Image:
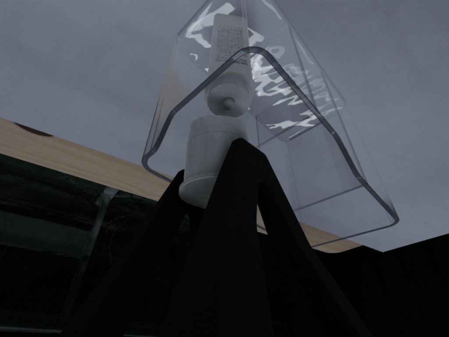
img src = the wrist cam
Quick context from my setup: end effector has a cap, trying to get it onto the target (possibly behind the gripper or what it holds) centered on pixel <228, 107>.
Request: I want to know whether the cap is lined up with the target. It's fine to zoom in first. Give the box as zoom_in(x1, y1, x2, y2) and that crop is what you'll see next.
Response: zoom_in(170, 60, 290, 180)
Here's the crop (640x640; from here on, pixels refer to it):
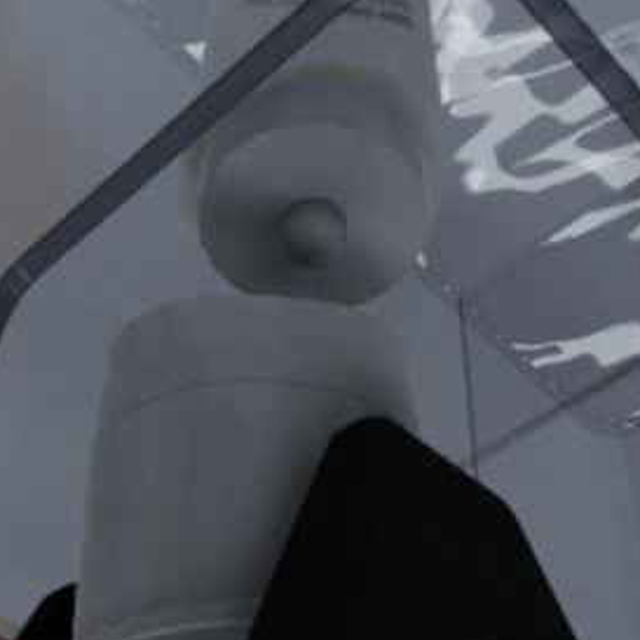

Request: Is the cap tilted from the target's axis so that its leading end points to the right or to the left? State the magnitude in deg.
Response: left, 2 degrees

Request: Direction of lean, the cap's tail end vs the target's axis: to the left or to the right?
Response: right

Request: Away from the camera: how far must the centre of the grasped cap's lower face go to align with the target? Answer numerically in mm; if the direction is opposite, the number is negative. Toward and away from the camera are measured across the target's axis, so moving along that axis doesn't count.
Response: -0.4

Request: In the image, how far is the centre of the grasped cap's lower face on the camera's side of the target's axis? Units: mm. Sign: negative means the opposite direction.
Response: -0.4

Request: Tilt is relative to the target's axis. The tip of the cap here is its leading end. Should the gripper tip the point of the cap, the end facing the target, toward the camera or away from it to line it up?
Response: Away from it

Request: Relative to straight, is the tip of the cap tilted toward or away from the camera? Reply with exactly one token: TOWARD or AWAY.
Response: TOWARD

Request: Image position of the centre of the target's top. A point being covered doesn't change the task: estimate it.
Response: [312, 255]

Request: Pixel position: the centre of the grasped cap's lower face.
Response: [256, 399]

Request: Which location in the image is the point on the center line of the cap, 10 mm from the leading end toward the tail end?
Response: [256, 512]

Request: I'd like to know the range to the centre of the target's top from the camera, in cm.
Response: 11.2 cm

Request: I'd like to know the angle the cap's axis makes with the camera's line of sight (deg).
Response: 52 degrees

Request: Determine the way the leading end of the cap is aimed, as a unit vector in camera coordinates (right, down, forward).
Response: [-0.02, -0.86, 0.51]

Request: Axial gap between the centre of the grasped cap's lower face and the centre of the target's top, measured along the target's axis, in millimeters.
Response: 16.1 mm

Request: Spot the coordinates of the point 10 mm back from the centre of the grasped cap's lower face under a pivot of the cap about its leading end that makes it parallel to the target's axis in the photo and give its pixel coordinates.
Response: [252, 502]

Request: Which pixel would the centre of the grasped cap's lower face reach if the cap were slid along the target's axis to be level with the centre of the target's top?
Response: [261, 258]

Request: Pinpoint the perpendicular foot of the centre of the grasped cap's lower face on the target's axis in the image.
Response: [312, 396]
